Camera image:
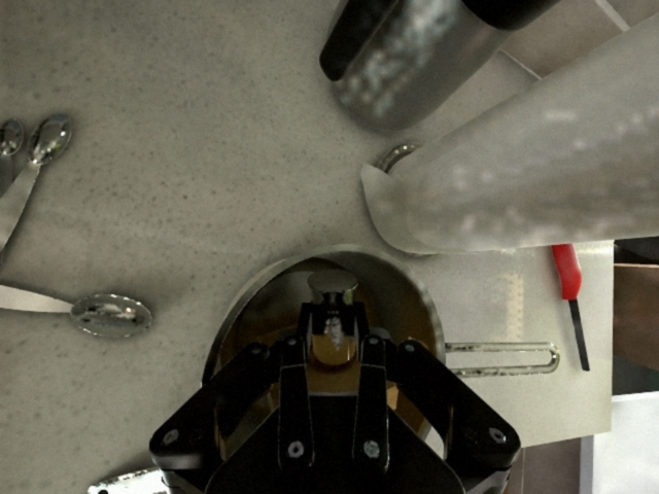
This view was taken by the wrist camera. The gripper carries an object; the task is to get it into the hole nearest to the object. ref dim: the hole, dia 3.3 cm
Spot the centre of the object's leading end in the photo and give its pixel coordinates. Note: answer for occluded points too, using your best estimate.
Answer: (334, 349)
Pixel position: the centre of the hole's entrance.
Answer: (331, 353)
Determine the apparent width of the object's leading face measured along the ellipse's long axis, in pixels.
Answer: 42
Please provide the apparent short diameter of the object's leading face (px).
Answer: 30
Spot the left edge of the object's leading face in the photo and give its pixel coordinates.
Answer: (313, 349)
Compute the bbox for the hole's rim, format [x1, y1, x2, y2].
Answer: [310, 337, 352, 372]
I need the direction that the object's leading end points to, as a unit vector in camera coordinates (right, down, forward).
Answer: [0.02, 0.94, 0.33]
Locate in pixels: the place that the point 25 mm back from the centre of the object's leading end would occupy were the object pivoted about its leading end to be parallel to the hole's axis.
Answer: (333, 323)
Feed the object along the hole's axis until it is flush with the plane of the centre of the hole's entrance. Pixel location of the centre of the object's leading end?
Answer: (334, 352)
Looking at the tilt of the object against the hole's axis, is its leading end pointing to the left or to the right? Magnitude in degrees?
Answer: 0.4 deg left
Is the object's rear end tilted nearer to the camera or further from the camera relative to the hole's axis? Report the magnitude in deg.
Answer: 4.1 deg further
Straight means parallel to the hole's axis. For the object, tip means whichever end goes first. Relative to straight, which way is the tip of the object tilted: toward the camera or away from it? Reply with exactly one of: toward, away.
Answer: toward
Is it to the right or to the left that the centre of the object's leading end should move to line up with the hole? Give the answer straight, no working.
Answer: left
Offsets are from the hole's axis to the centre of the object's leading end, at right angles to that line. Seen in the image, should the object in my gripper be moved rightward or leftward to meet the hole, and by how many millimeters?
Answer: Leftward, 2 mm
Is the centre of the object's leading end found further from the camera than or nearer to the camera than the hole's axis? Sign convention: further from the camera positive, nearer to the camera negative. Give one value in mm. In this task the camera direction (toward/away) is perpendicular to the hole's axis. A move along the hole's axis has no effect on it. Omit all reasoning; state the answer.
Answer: 0
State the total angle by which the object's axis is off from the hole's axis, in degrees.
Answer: 4.1
